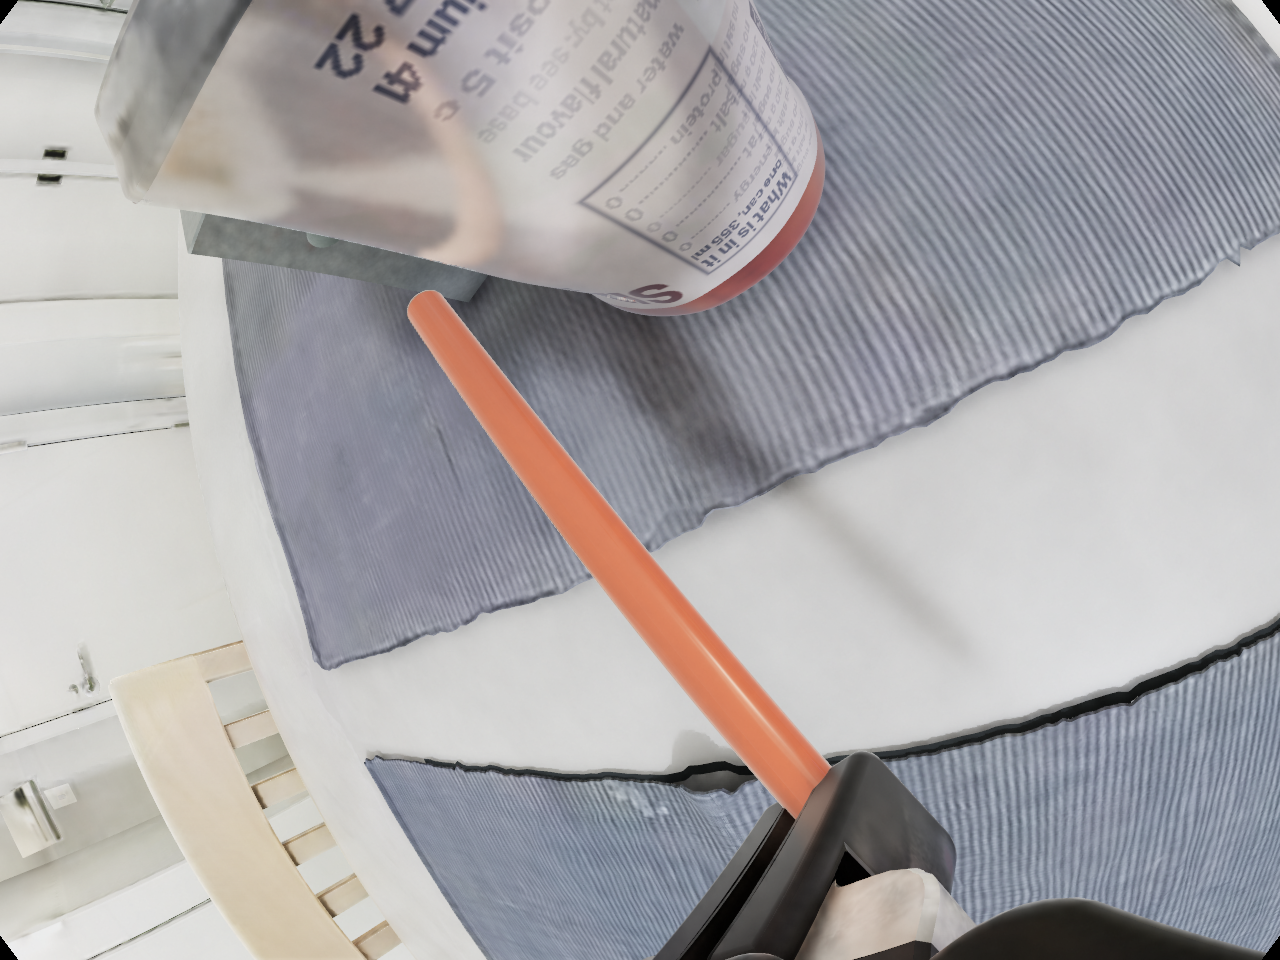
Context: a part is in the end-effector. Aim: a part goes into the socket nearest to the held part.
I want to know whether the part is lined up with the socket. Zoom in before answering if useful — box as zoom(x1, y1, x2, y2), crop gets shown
zoom(240, 130, 530, 420)
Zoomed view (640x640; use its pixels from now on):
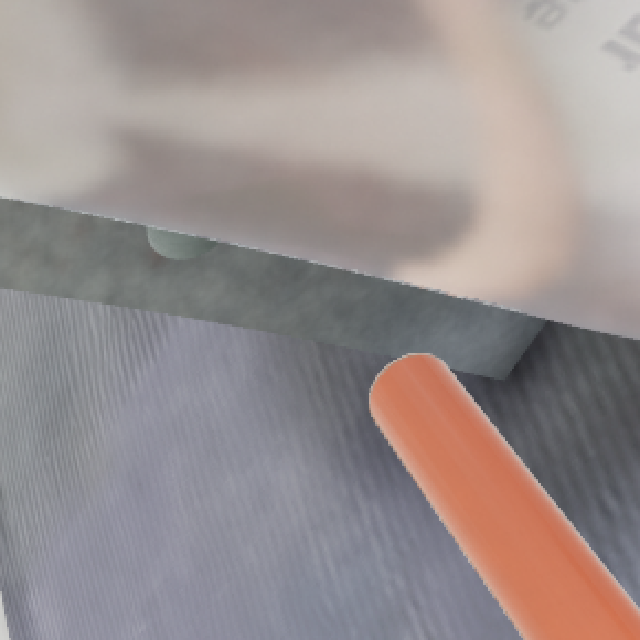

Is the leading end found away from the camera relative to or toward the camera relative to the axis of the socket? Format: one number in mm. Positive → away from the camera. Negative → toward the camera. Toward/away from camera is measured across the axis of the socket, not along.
+4

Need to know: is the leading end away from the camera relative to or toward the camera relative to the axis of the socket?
away

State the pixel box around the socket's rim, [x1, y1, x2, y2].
[146, 174, 238, 259]

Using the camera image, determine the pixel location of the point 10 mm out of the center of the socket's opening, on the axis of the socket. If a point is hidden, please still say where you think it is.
[221, 266]

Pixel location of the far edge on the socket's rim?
[213, 247]

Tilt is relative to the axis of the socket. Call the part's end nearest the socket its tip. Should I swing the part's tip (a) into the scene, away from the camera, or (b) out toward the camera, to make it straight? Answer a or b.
b

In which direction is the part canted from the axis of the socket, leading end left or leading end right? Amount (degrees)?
0.2° right

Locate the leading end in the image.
[408, 390]

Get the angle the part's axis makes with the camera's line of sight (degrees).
40.0

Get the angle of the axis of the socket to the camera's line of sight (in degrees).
36.9

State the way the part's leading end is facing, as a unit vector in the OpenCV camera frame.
[-0.61, -0.70, 0.37]

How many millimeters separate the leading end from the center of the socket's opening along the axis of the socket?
35 mm

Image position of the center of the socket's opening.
[193, 217]

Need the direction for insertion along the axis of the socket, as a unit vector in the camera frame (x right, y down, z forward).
[-0.62, -0.76, 0.21]

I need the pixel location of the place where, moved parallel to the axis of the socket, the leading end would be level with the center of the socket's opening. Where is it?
[274, 196]
